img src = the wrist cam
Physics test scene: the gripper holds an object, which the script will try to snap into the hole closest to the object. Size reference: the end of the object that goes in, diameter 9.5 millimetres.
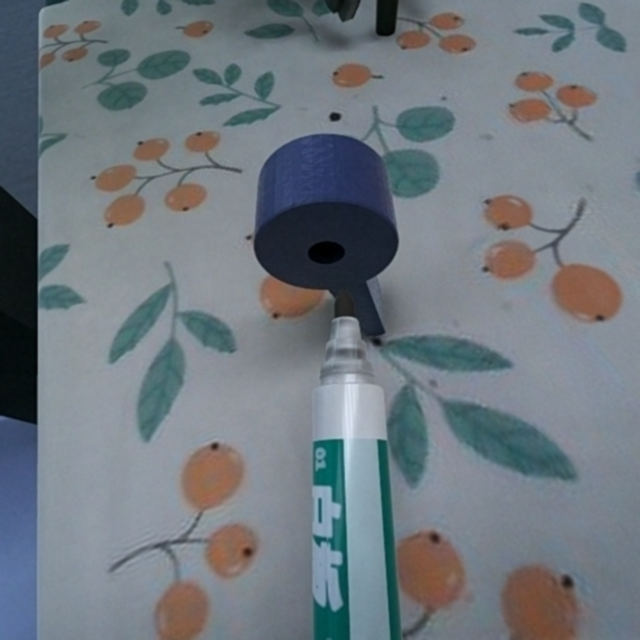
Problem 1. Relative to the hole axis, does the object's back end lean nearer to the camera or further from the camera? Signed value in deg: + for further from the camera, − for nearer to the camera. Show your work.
If it were straight, the object would be seen about 59° from end-on
It's seen about 63° from end-on
Its back end leans 63 - 59 = 4° further from the camera, so its leading end points nearer to the camera
=> +4
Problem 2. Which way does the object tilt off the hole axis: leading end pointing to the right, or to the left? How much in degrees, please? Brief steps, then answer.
Leading end at (343,290)
50 mm back along its center line: (352,508)
If it were straight, that would be at (357,509)
The difference has a component of 5.1 px to the left
At about 5.0 px/mm, that's 5.1 / 5.0 = 1.0 mm
Its back end leans asin(1.0 / 50) = 1° that way, so its leading end points to the right
=> Right, 1 degree
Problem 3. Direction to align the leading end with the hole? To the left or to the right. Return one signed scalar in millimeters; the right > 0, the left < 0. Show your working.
Leading end at (343,290), hole at (326,253)
Gap along the axis ≈ 12.1 mm
Pushed straight in, it lands at (341,252)
Its miss has a component of 15.0 px to the right
Scale that way ≈ 3.69 px/mm
Offset = 15.0 / 3.69 = 4.1 mm
=> -4.1
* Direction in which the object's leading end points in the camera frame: [-0.01, -0.92, 0.39]
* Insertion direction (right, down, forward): [-0.03, -0.89, 0.45]
